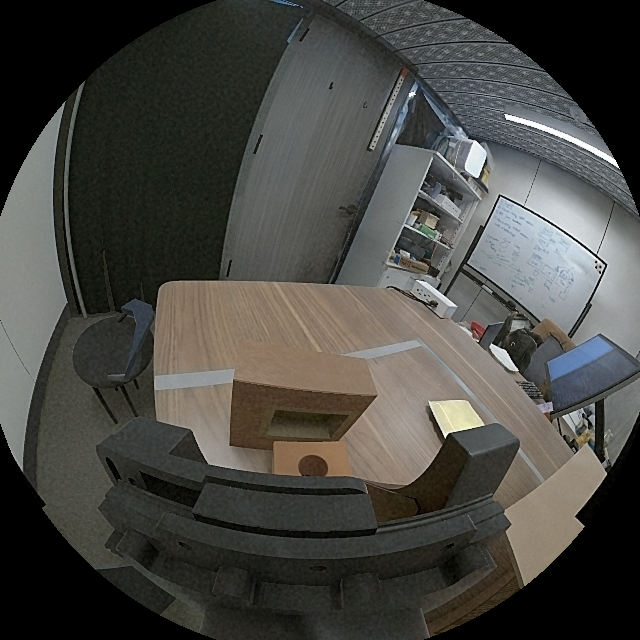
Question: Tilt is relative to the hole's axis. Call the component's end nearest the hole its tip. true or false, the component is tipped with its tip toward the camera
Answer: false

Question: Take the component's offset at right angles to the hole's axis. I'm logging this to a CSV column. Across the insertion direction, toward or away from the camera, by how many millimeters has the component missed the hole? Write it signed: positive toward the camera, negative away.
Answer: -18.7

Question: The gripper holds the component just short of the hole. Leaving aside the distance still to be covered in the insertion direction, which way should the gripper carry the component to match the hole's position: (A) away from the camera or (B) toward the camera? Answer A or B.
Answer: B

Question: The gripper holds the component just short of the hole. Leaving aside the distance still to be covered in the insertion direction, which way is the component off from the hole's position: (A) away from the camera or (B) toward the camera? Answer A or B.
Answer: A

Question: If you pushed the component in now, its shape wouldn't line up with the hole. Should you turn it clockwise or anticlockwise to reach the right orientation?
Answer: Turn it clockwise.

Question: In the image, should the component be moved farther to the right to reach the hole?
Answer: Yes
